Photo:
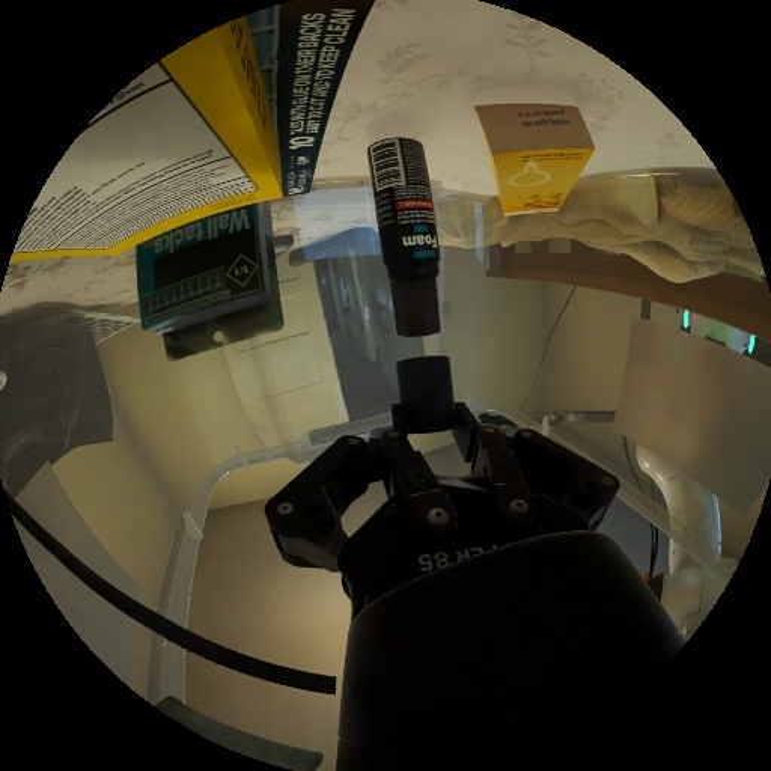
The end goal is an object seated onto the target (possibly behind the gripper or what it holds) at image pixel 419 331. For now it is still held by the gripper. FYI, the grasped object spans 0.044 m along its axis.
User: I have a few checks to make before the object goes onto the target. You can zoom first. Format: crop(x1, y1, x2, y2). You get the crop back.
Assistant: crop(360, 310, 520, 470)
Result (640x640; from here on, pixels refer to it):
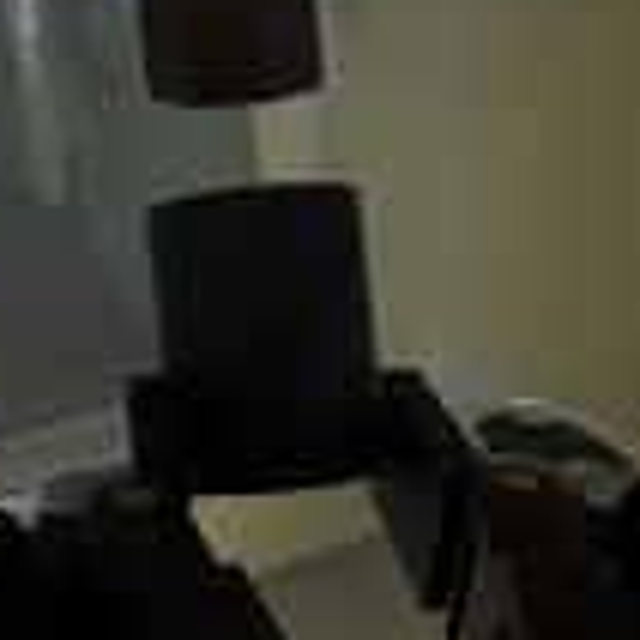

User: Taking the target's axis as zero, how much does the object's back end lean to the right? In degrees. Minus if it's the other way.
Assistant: 1

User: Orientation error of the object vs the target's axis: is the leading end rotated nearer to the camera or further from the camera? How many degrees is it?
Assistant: 28° further

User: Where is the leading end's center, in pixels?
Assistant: [250, 203]

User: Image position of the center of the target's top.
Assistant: [239, 85]

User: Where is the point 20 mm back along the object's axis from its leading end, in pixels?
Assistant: [264, 329]

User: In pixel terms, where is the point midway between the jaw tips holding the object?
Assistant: [269, 431]

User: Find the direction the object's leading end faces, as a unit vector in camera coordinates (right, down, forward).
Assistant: [-0.10, -0.99, 0.07]

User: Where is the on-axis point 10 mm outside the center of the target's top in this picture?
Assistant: [245, 146]

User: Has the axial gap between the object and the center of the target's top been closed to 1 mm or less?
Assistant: No

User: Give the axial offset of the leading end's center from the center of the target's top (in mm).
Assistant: 17.7

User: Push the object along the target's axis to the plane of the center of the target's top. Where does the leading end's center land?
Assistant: [240, 94]

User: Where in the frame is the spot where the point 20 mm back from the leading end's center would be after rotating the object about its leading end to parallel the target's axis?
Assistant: [260, 318]

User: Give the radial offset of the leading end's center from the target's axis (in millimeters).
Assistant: 5.9
